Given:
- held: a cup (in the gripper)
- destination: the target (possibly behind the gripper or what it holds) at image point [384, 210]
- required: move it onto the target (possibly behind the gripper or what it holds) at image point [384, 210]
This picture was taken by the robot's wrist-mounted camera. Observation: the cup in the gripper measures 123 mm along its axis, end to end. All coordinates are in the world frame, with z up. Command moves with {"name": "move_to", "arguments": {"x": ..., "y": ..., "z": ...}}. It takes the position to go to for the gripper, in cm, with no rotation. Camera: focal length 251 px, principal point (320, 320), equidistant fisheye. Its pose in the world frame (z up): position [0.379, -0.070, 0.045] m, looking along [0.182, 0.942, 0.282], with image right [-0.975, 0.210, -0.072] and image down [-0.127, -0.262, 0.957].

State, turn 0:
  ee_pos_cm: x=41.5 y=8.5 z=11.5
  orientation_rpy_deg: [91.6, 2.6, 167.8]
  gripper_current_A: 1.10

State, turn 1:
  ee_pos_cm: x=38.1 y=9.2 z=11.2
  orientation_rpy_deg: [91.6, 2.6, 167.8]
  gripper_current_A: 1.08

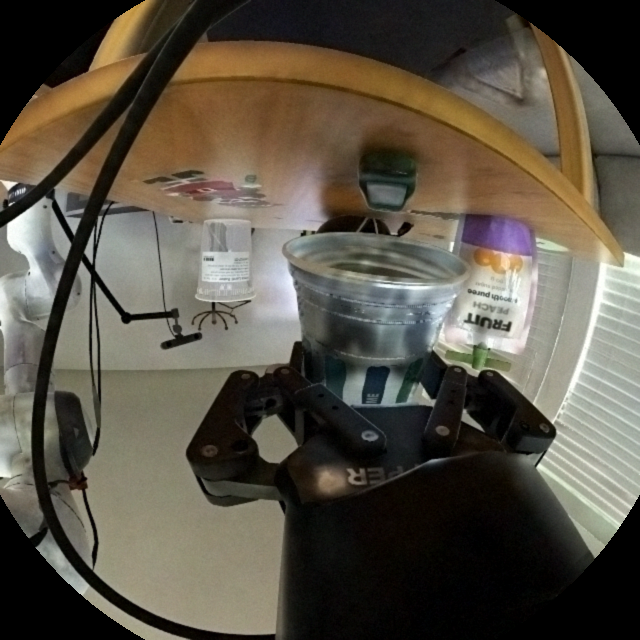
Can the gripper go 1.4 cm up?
{"name": "move_to", "arguments": {"x": 38.1, "y": 9.2, "z": 12.6}}

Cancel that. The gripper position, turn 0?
x=41.5 y=8.5 z=11.5

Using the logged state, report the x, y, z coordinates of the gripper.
x=38.1 y=9.2 z=11.2
